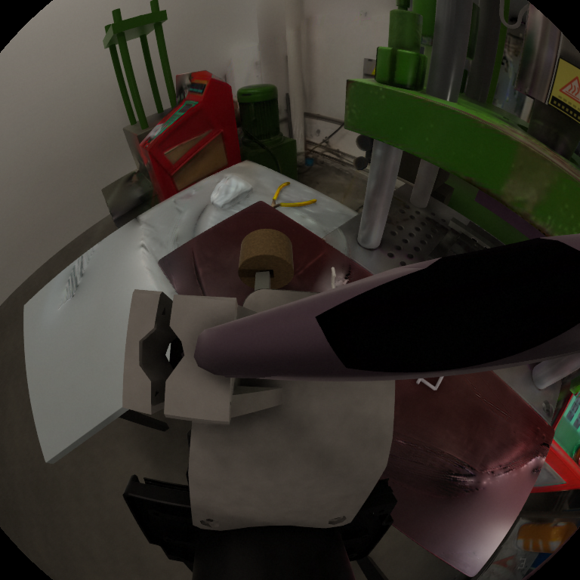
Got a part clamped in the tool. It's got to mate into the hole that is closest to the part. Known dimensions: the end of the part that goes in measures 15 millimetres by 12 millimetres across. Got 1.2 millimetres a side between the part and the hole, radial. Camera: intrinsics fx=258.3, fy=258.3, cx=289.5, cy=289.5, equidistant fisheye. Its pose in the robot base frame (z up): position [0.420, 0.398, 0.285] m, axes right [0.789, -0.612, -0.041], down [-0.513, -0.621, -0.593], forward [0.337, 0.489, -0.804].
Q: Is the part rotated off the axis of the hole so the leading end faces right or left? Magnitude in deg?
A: right, 0.4°
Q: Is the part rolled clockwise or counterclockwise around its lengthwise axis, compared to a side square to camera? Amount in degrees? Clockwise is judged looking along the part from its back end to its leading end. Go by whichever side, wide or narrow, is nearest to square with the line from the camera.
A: Unclear from this view: somewhere between 2.0° clockwise and 26.0° counterclockwise. A closer look or another angle would help.
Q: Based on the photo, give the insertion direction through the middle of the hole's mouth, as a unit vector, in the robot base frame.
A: [0.58, 0.82, 0.00]
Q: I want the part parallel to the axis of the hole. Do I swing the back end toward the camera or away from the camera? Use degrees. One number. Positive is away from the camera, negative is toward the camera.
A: 14.0
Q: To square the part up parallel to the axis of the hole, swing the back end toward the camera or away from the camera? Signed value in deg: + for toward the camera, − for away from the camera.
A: -14.0
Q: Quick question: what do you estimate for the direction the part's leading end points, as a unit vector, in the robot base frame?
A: [0.54, 0.81, -0.24]
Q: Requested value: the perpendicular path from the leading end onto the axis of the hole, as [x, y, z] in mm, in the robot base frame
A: [2.2, -1.6, -3.4]
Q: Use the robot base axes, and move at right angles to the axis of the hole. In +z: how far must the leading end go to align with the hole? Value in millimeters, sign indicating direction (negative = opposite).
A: -3.4
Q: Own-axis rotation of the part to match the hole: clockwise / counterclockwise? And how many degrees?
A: Hard to tell from this view: somewhere between 8.0° clockwise and 20.0° counterclockwise. I'd look again from closer, or from another side.
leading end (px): (263, 275)
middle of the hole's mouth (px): (266, 274)
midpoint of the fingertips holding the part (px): (259, 414)
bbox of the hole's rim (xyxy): [257, 269, 274, 278]
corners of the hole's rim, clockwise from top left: (257, 270), (273, 269), (274, 277), (259, 278)
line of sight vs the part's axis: 36.4°
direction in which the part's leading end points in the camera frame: [-0.06, -0.64, 0.77]
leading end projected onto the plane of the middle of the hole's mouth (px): (263, 272)
